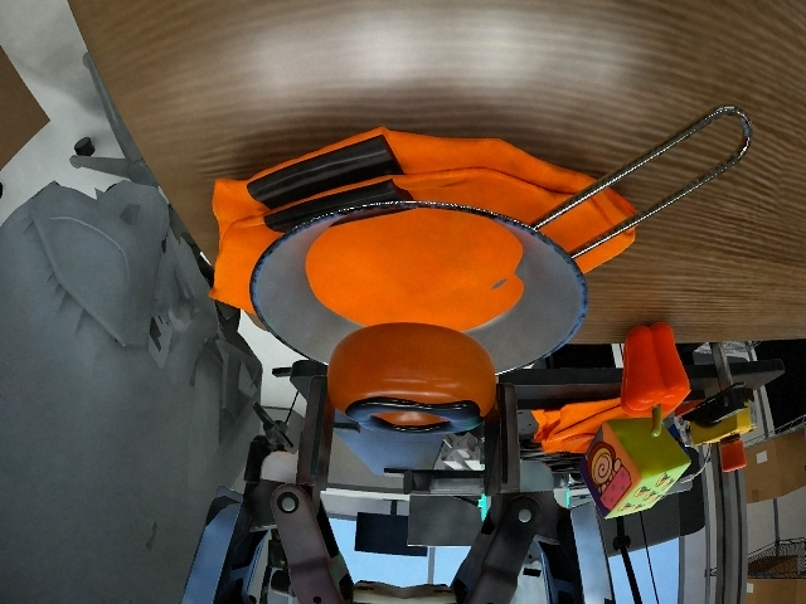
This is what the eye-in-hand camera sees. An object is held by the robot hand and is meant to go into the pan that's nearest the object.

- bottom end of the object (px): [413, 353]
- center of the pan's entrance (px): [418, 327]
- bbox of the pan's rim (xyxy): [257, 209, 581, 381]
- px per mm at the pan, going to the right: 2.5
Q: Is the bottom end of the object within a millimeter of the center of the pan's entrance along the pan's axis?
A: no
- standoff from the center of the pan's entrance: 14.6 mm
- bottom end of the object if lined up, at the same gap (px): [416, 360]
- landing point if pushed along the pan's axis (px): [415, 319]
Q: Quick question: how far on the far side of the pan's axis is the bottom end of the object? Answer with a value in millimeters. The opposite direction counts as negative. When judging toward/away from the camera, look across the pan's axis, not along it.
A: -6.7
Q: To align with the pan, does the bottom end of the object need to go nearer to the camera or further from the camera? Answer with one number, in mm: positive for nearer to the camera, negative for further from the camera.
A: -6.7
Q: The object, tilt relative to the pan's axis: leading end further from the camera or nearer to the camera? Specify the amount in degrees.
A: 1 degree nearer
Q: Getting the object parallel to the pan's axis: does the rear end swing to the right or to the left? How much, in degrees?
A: 0 degrees
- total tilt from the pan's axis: 1 degree
